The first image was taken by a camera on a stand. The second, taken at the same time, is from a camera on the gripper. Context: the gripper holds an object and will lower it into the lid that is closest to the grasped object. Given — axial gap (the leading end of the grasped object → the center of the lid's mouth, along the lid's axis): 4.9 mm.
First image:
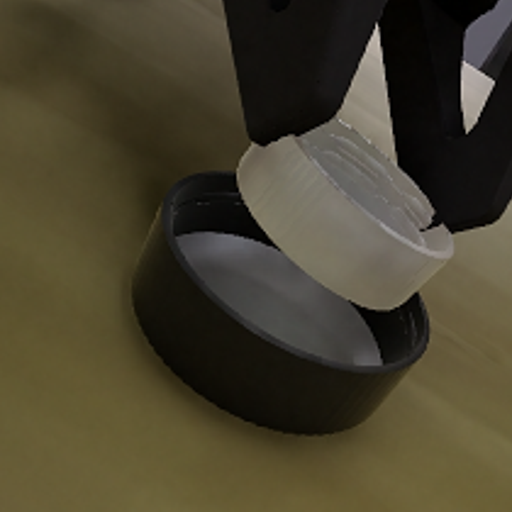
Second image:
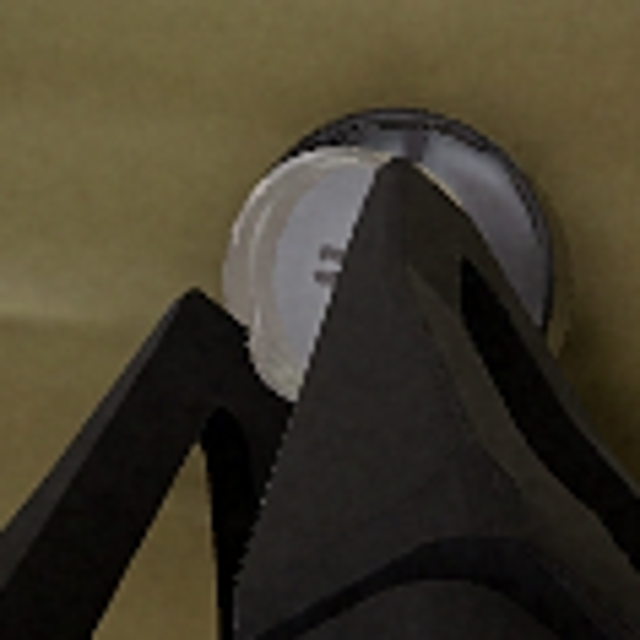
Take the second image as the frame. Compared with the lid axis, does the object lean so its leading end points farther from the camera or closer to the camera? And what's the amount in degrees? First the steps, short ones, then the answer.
Leading end at (374, 276)
10 mm back along its center line: (335, 277)
If it were straight, that would be at (348, 271)
The difference has a component of 12.3 px farther from the camera
At about 8.04 px/mm, that's 12.3 / 8.04 = 1.5 mm
Its back end leans asin(1.5 / 10) = 9° that way, so its leading end points closer to the camera
Final answer: 9° closer
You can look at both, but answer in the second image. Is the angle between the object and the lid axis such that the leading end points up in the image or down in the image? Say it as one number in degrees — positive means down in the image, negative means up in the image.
-5
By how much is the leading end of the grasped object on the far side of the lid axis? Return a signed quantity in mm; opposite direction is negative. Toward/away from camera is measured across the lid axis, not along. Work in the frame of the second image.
0.0
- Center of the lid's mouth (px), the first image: (305, 259)
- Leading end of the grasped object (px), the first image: (321, 232)
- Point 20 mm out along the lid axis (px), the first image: (377, 143)
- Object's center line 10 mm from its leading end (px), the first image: (368, 180)
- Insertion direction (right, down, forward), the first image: [-0.47, 0.72, 0.52]
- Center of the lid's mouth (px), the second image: (386, 276)
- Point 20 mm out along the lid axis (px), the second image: (334, 266)
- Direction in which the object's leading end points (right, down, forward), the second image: [0.45, 0.19, 0.87]
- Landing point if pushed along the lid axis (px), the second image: (386, 278)
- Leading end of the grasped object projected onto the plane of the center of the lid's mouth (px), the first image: (305, 259)
